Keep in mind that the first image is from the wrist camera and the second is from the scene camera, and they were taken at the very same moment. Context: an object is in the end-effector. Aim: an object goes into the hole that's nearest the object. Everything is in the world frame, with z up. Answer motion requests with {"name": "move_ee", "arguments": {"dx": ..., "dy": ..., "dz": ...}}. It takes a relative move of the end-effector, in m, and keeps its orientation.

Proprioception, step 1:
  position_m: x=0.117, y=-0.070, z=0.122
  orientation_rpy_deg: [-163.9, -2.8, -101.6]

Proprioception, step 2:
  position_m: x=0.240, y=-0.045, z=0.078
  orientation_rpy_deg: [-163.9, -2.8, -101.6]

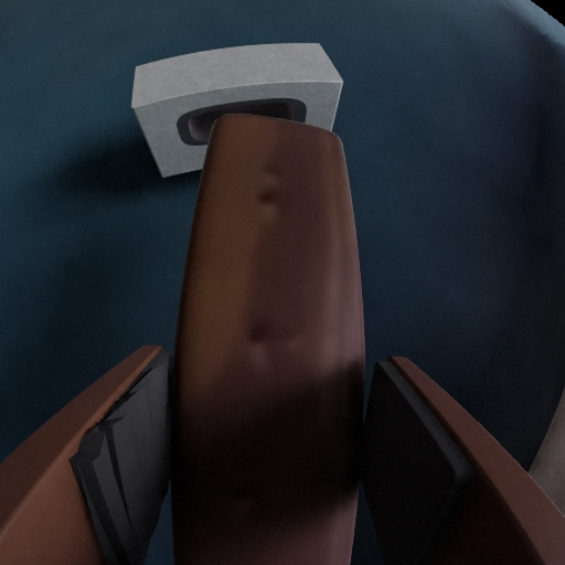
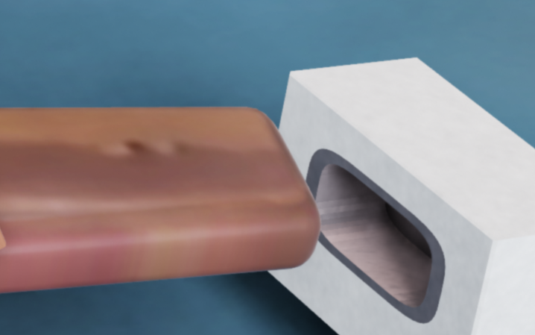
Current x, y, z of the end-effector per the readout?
x=0.240, y=-0.045, z=0.078

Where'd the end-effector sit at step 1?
x=0.117, y=-0.070, z=0.122

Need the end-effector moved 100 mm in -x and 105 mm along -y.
{"name": "move_ee", "arguments": {"dx": -0.100, "dy": -0.105, "dz": 0.000}}
